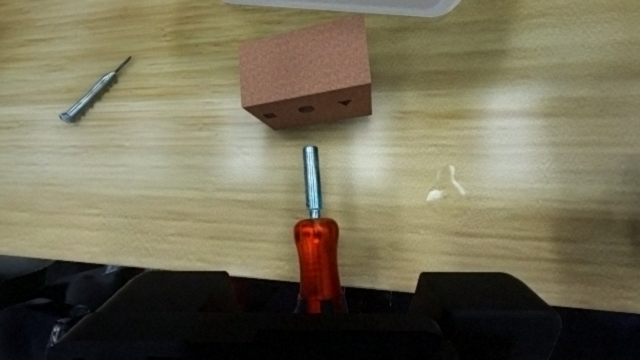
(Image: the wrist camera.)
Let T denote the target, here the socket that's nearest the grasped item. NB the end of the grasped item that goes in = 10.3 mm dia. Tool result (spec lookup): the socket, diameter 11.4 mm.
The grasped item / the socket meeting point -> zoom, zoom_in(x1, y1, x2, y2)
zoom_in(240, 80, 360, 200)
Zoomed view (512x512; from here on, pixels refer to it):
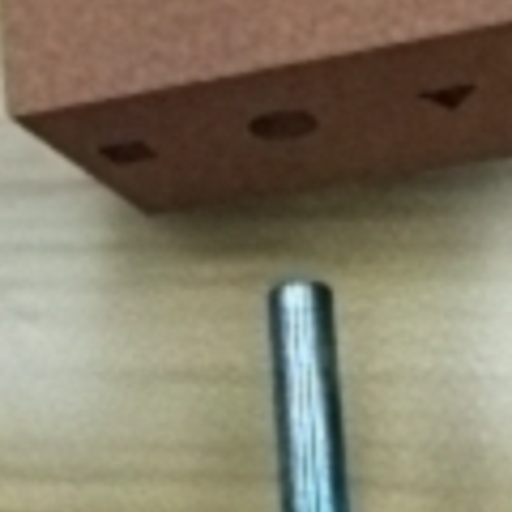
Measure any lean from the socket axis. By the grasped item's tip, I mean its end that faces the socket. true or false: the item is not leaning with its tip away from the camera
false
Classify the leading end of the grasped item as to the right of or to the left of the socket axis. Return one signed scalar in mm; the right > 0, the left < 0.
0.4
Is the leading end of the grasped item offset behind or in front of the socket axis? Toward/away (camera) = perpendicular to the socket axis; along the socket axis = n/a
In front
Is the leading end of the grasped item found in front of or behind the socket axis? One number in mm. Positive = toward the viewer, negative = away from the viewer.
3.1
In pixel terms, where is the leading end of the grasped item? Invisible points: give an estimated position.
[299, 291]
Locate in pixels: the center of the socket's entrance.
[283, 125]
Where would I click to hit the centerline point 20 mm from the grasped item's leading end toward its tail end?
[308, 417]
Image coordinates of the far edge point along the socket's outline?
[284, 139]
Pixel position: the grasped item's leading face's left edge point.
[266, 293]
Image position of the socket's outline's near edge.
[282, 110]
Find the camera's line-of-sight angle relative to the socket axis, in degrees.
66.8
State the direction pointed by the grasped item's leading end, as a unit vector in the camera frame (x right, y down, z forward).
[-0.08, -0.98, 0.19]
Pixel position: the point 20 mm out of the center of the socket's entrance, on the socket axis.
[293, 245]
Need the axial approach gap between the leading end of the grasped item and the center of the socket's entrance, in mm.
28.2
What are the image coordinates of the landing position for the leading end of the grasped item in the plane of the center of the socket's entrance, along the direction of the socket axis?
[285, 117]
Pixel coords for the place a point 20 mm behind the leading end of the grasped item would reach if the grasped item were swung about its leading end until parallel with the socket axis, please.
[309, 418]
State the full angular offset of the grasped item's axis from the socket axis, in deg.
5.0
